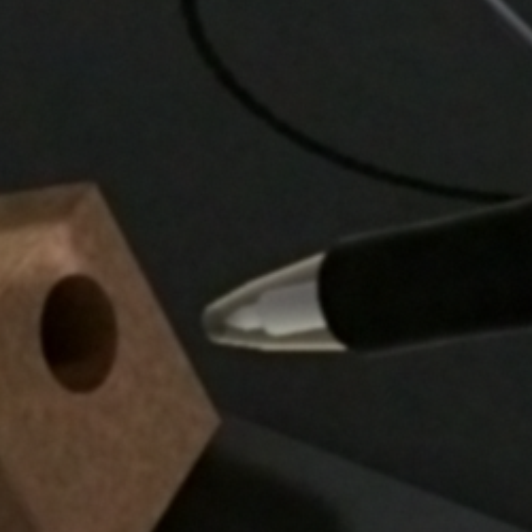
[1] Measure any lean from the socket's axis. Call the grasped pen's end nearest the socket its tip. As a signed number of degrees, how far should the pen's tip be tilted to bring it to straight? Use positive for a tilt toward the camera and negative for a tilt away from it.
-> +5°
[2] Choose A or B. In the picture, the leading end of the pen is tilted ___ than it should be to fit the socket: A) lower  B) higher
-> A
